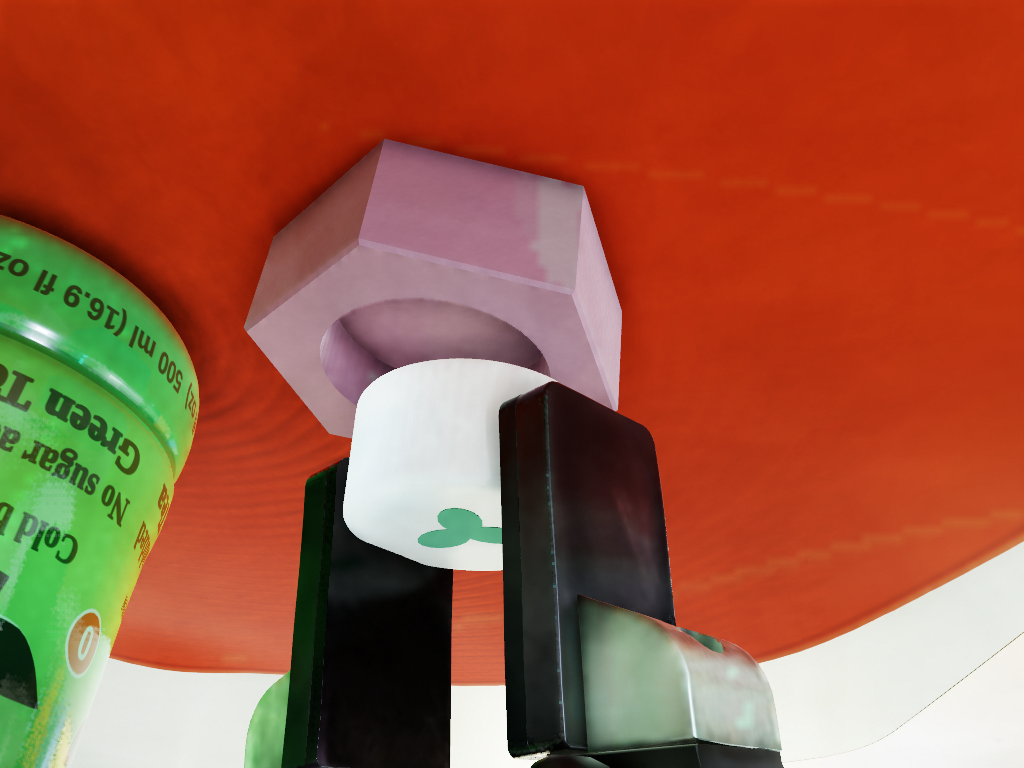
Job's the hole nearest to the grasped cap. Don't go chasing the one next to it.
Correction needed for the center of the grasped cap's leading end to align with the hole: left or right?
Left
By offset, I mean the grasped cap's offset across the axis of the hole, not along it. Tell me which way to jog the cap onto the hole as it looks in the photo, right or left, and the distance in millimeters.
Left, 6 millimeters
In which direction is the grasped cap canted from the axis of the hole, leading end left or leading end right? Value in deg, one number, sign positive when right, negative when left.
-3.5
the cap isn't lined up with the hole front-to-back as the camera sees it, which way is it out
forward, toward the camera
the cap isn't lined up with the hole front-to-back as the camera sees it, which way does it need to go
back, away from the camera
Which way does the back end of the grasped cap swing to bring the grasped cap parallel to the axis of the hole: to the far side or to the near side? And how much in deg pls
3.9° to the near side
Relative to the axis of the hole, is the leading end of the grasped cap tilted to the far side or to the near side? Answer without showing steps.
Near side
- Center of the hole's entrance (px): (435,373)
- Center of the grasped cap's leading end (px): (474,416)
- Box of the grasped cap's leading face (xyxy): [358, 354, 589, 465]
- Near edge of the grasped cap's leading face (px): (487,355)
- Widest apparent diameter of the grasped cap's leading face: 233 px
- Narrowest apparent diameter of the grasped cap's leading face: 110 px
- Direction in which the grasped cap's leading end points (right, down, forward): [0.05, -0.86, 0.50]
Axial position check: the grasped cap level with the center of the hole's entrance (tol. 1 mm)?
No
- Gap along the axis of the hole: 8 mm
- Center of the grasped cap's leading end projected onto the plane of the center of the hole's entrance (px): (481,366)
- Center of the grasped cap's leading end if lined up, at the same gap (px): (426,421)
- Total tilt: 5.3°
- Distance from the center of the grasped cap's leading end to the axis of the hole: 7 mm
